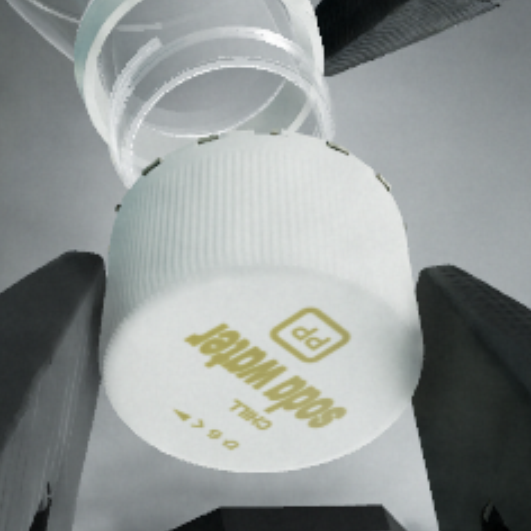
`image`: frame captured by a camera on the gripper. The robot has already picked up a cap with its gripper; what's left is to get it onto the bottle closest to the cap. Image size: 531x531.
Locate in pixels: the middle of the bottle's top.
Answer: [229, 151]

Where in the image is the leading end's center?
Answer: [257, 248]

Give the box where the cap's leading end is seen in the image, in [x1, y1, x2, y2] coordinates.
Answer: [109, 127, 405, 348]

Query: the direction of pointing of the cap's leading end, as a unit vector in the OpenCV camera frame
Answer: [0.01, -0.60, 0.80]

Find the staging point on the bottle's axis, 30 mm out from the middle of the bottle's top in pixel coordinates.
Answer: [291, 342]

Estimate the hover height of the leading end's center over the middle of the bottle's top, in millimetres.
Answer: 14.1 mm

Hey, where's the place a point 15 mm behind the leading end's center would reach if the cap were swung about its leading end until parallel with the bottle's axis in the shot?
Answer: [291, 352]

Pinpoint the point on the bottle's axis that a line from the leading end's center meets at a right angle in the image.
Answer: [255, 230]

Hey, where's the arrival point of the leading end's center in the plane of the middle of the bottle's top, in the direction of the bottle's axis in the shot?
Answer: [232, 168]

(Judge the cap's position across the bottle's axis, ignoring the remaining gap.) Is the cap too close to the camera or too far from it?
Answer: Too far

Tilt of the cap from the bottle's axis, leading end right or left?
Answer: Right

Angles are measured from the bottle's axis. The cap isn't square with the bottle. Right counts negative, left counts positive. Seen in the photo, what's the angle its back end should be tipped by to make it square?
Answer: -11°

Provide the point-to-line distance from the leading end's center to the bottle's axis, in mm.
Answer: 2.4 mm
